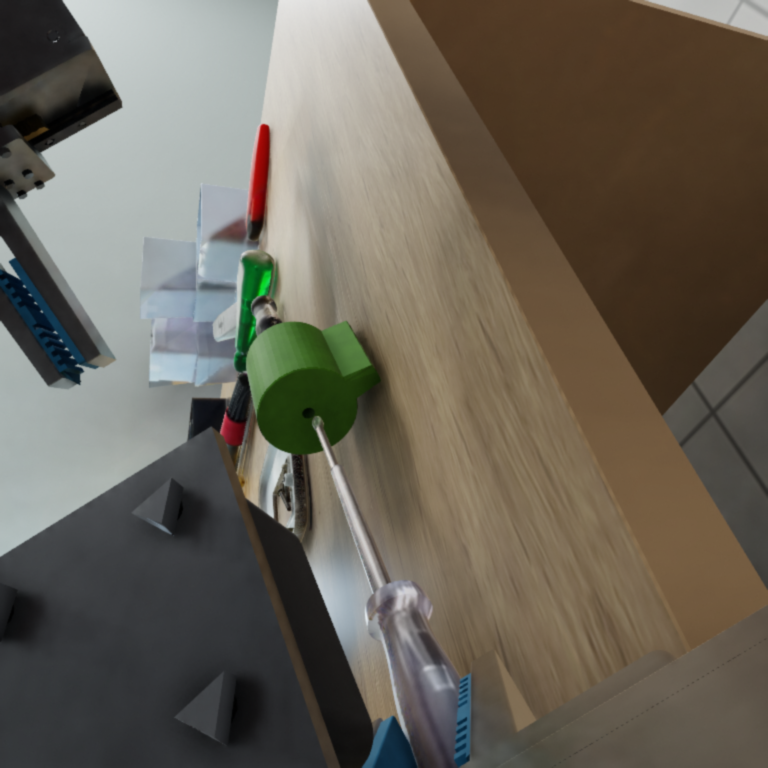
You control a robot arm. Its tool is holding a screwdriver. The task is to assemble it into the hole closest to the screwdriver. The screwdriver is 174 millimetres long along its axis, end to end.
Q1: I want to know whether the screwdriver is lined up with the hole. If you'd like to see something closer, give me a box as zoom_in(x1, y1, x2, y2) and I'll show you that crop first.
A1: zoom_in(270, 350, 390, 470)
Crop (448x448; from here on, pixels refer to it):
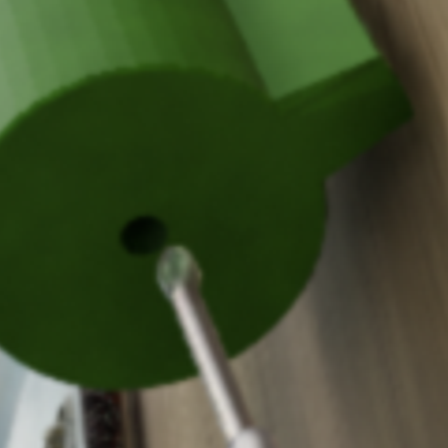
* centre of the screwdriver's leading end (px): [173, 258]
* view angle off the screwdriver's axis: 34 deg
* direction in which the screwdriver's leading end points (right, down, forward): [-0.29, -0.48, 0.83]
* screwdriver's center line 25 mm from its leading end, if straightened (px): [223, 398]
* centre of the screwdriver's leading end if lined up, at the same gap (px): [164, 295]
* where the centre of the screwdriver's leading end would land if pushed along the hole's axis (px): [152, 200]
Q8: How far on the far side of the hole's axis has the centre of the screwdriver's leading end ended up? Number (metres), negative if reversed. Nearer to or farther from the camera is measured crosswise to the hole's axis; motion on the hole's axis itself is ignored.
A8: -0.0039
